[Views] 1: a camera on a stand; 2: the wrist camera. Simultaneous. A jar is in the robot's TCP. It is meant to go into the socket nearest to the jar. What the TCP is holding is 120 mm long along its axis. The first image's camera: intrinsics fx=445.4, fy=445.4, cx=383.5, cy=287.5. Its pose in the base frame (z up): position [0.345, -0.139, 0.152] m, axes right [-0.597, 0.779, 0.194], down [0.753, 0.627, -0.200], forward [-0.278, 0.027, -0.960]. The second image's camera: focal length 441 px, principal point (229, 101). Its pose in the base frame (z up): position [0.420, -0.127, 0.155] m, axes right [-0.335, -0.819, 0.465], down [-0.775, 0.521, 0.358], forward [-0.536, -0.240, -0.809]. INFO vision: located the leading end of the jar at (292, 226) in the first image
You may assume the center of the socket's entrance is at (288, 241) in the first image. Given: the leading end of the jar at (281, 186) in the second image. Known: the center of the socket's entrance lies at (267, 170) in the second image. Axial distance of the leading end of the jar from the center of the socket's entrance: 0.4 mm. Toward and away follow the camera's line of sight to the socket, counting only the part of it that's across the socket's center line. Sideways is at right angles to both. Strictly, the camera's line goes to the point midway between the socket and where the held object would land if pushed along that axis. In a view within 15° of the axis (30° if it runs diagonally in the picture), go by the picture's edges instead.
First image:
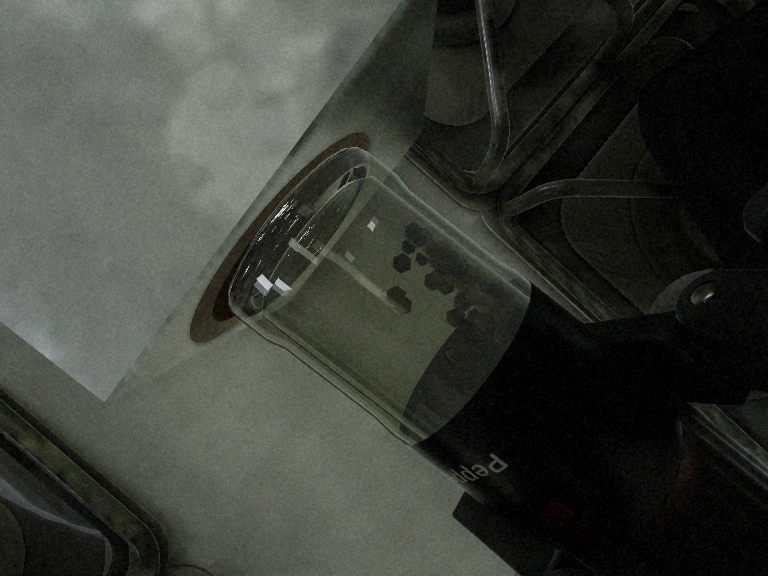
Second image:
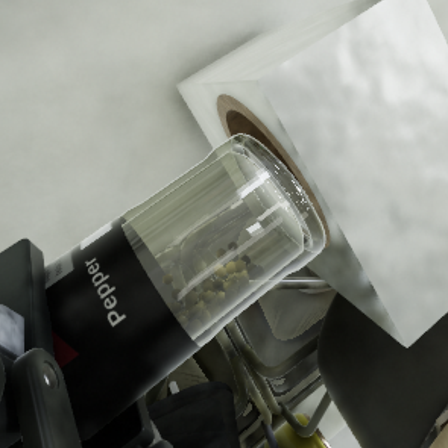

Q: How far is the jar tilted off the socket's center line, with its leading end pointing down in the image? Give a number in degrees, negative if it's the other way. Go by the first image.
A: 1
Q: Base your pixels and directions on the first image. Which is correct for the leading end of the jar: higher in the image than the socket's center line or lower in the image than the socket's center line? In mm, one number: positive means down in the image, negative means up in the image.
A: -3.1
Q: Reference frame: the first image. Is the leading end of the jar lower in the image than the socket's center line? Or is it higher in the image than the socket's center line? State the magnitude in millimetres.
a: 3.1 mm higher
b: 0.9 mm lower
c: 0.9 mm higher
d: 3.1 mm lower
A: a
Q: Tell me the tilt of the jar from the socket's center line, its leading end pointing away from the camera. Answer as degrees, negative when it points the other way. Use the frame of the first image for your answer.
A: 0
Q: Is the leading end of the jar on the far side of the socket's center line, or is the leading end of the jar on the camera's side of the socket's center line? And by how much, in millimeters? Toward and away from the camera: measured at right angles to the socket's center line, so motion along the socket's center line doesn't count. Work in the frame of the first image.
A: Camera's side, 7.9 mm
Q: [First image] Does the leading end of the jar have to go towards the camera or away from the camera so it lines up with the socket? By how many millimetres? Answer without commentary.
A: Away, 7.9 mm
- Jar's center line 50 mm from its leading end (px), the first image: (480, 371)
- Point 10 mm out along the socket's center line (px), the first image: (323, 268)
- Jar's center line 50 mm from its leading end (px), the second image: (143, 289)
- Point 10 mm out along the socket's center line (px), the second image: (242, 187)
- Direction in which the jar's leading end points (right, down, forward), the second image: [0.81, -0.54, 0.24]
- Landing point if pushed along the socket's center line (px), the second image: (282, 185)
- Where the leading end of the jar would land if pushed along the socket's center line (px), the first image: (291, 225)
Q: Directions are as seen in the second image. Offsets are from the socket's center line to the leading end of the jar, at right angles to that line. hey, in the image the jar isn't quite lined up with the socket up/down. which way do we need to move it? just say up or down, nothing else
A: up
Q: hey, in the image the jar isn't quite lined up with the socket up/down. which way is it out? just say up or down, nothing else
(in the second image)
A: down
